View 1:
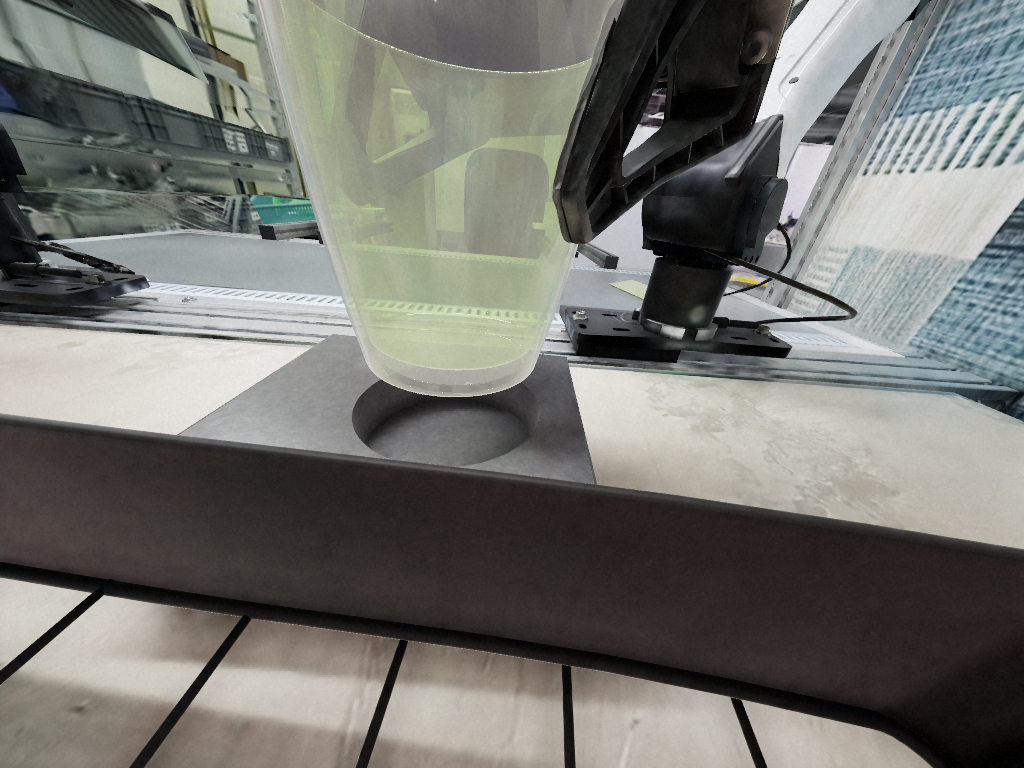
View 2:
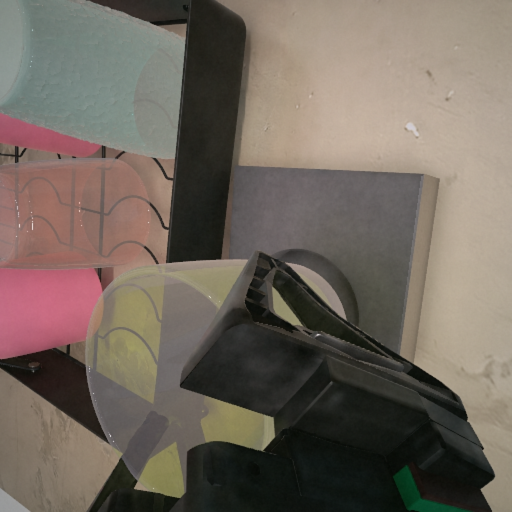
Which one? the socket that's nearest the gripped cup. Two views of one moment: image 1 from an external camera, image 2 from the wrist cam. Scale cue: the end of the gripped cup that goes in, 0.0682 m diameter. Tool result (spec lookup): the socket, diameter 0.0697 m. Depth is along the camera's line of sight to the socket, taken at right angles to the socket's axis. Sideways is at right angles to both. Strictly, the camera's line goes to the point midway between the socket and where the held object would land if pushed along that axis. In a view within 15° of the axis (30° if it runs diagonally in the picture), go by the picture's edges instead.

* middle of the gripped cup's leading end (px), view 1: [454, 356]
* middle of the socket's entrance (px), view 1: [450, 402]
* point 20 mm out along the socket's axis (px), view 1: [450, 356]
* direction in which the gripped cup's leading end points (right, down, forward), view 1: [-0.11, 0.87, 0.49]
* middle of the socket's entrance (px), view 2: [297, 311]
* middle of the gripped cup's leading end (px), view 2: [291, 321]
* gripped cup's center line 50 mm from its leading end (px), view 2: [235, 352]
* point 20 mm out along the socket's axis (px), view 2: [280, 319]
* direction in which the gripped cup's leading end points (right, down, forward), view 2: [0.54, -0.12, 0.84]
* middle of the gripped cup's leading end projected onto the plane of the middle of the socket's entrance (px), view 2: [306, 314]
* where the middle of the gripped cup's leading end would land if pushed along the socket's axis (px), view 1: [454, 395]

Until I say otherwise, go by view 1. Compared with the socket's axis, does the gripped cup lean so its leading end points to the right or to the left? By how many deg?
left, 1 degree

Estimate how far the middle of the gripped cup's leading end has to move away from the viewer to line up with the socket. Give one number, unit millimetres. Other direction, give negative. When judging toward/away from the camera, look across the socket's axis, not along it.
-5.2

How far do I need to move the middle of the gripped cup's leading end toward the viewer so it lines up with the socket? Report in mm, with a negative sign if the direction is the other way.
5.2

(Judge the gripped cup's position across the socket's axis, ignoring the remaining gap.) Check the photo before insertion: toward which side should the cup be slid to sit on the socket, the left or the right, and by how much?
The left, 1.6 mm

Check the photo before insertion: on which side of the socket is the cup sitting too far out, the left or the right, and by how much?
The right, 1.6 mm

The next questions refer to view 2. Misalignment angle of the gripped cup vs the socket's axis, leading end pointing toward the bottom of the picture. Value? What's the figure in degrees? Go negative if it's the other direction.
-1
